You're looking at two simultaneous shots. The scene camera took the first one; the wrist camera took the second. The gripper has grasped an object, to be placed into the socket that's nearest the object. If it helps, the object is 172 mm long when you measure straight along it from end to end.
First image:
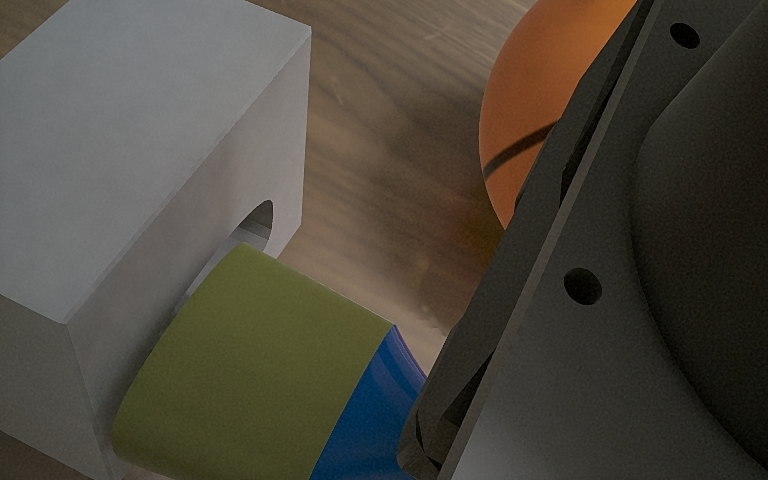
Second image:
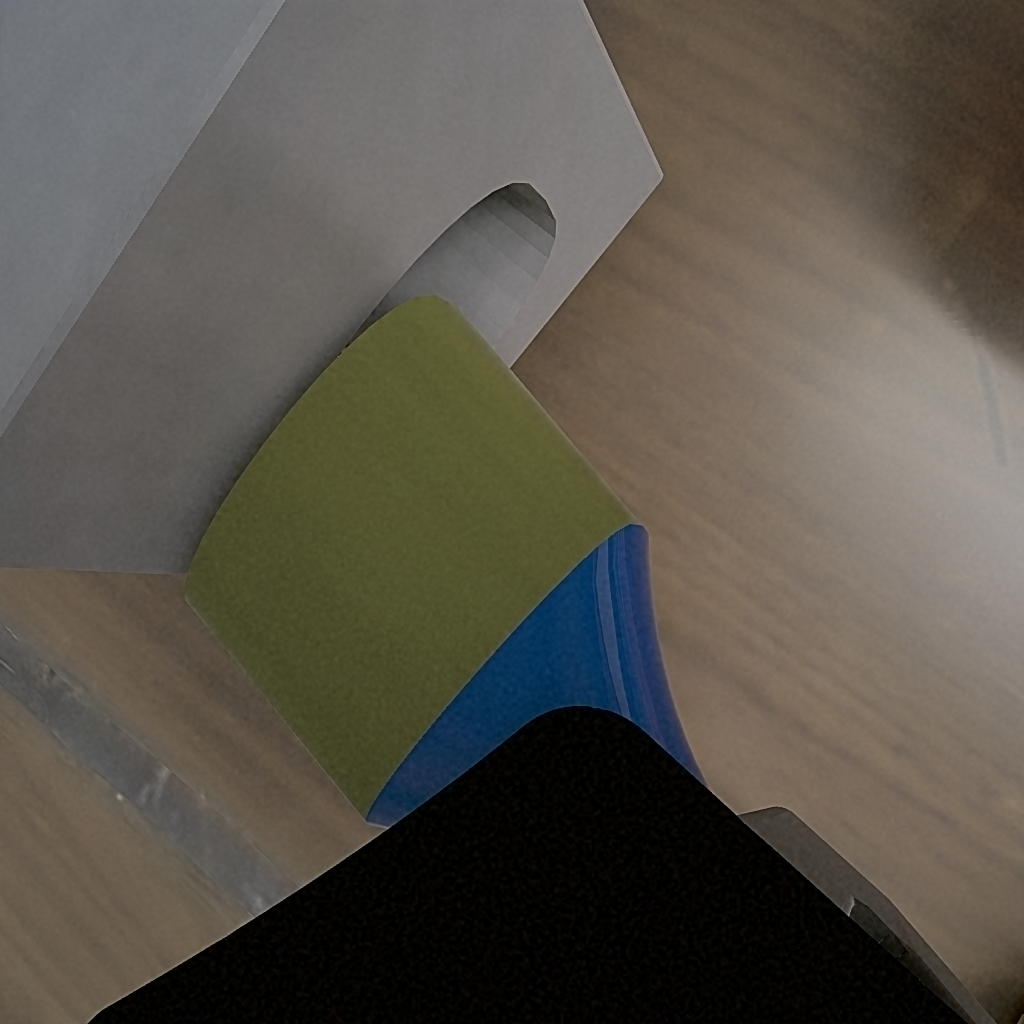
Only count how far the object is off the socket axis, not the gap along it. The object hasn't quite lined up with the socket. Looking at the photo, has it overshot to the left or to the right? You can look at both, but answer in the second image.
It has overshot to the left.
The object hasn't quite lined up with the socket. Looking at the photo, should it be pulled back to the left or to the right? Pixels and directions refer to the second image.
It should be pulled back to the right.
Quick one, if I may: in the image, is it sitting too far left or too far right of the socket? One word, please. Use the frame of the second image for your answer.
left
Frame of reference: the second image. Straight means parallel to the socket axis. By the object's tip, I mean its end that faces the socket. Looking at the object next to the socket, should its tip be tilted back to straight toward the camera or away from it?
Its tip should be tilted back toward the camera.
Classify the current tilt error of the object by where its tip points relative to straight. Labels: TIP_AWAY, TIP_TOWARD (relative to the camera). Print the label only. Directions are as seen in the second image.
TIP_AWAY
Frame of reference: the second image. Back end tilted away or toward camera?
toward
